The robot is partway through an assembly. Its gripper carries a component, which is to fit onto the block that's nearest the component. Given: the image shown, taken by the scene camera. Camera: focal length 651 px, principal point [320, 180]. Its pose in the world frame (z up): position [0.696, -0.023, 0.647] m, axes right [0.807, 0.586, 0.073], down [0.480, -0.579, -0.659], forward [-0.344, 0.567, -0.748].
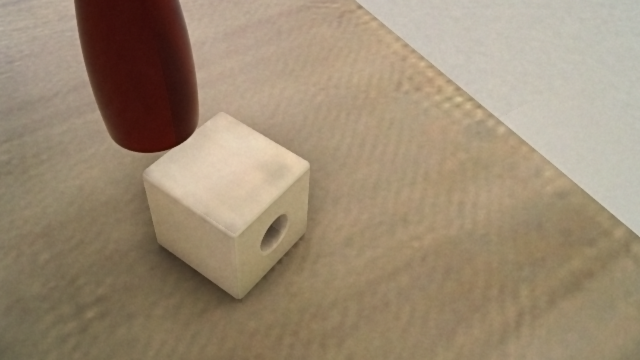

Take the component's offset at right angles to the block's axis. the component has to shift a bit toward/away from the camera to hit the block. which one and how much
away, 8 mm
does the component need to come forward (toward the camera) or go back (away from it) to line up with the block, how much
back, 8 mm
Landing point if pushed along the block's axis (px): [166, 198]
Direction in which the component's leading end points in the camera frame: [-0.02, 0.68, 0.73]
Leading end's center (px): [154, 123]
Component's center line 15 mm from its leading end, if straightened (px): [144, 63]
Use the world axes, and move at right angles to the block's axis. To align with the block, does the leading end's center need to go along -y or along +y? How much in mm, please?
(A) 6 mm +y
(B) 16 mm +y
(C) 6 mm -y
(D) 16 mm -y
B
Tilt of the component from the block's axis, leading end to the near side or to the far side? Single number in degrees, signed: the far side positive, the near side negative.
-2
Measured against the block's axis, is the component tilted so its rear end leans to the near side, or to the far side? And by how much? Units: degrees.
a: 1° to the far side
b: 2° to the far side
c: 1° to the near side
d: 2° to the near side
b
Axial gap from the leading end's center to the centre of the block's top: 23 mm
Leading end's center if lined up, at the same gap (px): [223, 91]
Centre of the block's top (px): [227, 166]
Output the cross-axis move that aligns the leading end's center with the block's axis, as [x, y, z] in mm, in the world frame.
[3.9, 16.1, 0.0]
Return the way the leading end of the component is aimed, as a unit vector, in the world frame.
[0.06, 0.01, -1.00]
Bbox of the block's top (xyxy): [139, 107, 312, 235]
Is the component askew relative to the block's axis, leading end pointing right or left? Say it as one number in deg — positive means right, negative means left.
3
